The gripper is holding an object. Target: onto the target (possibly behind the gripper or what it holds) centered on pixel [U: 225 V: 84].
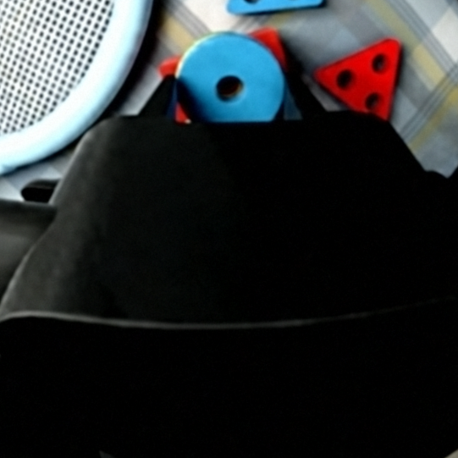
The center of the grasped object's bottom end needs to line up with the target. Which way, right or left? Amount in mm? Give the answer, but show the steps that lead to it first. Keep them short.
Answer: Leading end at (230, 83), target at (225, 84)
Gap along the axis ≈ 5.5 mm
Pushed straight on, it lands at (229, 80)
Its miss has a component of 4.0 px right
Scale that way ≈ 2.3 px/mm
Offset = 4.0 / 2.3 = 1.7 mm
Answer: Left, 1.7 mm

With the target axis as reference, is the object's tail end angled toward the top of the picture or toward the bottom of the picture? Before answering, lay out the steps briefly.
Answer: Leading end at (230, 83)
10 mm back along its center line: (230, 91)
If it were straight, that would be at (230, 88)
The difference has a component of 3.9 px toward the bottom of the picture
At about 2.46 px/mm, that's 3.9 / 2.46 = 1.6 mm
Its tail end leans asin(1.6 / 10) = 9° that way, so its leading end points toward the top of the picture
Answer: Down

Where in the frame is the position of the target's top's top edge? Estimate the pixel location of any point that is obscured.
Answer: (225, 33)
